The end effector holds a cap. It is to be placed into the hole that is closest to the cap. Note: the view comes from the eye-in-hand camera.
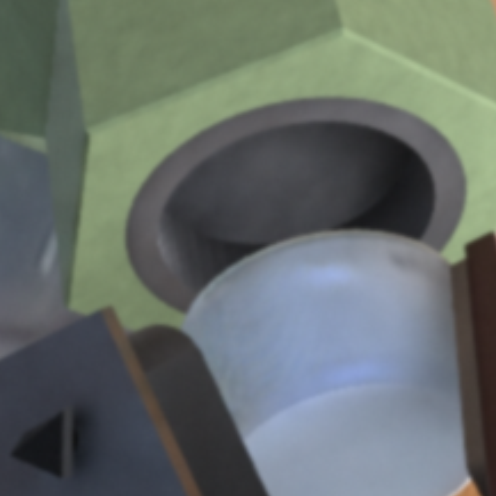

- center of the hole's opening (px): [298, 219]
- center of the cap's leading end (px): [323, 327]
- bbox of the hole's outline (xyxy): [158, 121, 435, 309]
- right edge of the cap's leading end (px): [465, 293]
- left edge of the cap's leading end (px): [180, 362]
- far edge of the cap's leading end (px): [343, 410]
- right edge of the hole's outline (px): [435, 187]
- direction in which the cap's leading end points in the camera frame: [-0.21, -0.68, 0.70]
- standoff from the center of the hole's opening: 20 mm
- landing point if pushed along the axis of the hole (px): [291, 189]
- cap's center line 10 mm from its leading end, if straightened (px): [341, 404]

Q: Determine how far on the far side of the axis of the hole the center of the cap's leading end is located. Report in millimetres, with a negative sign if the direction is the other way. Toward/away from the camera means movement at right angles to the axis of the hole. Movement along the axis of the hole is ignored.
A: -5

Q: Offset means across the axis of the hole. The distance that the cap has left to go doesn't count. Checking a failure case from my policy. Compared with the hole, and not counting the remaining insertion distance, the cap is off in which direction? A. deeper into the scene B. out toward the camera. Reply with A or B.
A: B

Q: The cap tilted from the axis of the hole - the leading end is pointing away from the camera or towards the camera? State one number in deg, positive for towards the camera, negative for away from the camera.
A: -1
